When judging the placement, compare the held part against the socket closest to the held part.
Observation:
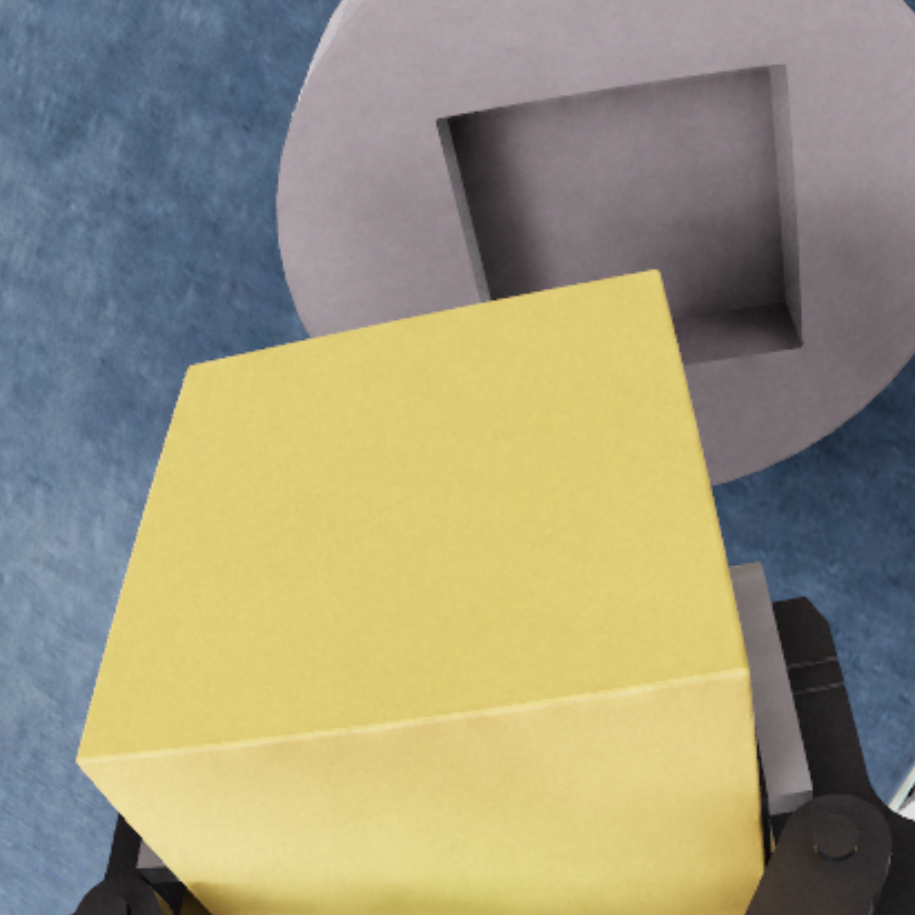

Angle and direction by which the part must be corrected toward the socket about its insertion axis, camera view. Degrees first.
1.8° clockwise
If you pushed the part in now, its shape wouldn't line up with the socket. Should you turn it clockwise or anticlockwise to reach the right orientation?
Turn it clockwise.
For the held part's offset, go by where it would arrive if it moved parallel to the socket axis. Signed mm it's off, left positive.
33.7 mm
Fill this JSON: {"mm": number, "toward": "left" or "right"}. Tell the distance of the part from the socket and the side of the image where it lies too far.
{"mm": 33.7, "toward": "left"}
